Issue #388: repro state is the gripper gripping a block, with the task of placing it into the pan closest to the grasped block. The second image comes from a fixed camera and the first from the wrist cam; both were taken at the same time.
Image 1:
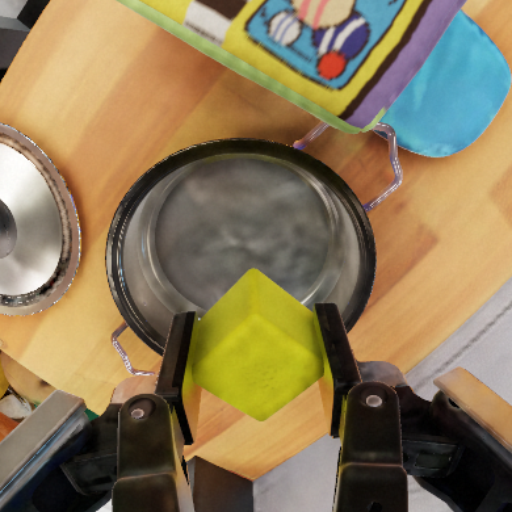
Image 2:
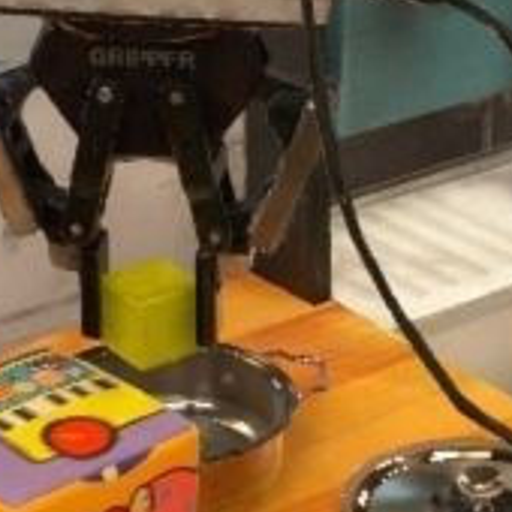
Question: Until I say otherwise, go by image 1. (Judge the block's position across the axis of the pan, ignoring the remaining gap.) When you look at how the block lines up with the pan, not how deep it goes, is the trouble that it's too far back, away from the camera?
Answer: Yes

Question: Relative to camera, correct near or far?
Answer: Near

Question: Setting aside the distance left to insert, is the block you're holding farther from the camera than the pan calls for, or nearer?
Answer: Farther

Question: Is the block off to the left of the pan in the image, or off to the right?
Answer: It's off to the right.

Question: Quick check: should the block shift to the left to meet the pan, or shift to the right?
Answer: It should shift to the left.

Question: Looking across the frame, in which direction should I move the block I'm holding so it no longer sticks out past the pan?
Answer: To the left.
